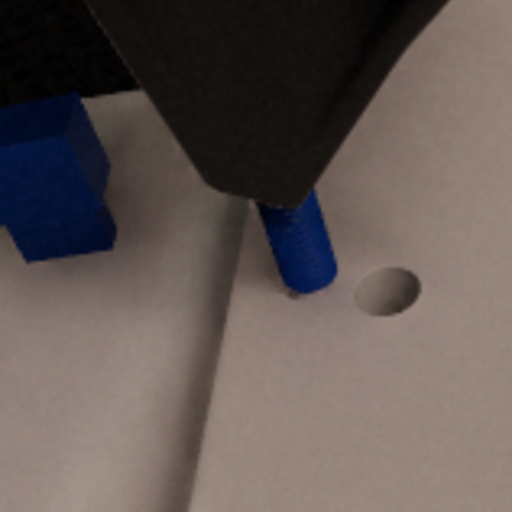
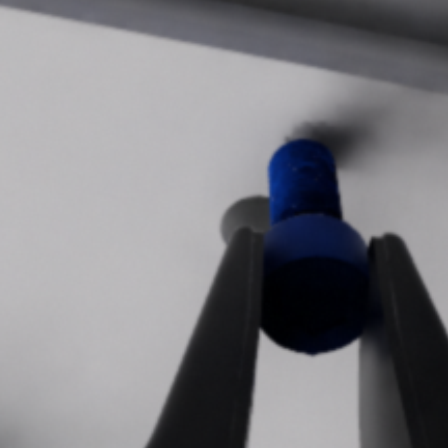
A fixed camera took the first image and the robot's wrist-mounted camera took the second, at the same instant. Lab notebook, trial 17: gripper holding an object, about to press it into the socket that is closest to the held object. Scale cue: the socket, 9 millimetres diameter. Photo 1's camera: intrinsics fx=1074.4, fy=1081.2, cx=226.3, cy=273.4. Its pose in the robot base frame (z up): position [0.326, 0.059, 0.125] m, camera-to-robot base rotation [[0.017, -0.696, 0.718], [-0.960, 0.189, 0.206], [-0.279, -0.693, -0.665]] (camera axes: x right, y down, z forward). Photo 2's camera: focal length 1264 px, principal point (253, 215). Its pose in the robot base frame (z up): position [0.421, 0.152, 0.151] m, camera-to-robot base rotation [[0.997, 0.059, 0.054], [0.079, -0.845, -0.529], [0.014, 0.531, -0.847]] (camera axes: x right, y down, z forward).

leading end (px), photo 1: (310, 274)
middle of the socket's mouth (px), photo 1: (386, 290)
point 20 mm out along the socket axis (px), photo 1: (357, 179)
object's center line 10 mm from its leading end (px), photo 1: (293, 221)
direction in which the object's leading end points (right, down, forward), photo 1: [0.27, 0.69, 0.67]
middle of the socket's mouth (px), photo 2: (258, 228)
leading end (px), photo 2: (301, 166)
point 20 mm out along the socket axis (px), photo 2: (261, 326)
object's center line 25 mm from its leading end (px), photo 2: (313, 290)
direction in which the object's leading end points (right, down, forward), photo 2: [-0.02, -0.54, 0.84]
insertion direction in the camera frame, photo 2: [-0.01, -0.53, 0.85]
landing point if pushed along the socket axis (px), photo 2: (300, 159)
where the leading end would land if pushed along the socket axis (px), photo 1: (312, 282)

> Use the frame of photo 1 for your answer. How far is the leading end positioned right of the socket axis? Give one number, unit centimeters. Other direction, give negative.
-0.94

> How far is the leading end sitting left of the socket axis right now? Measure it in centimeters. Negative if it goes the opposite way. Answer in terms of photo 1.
+0.94

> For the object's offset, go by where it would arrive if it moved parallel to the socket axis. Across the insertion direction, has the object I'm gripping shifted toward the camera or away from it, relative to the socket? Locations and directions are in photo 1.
It has shifted away from the camera.
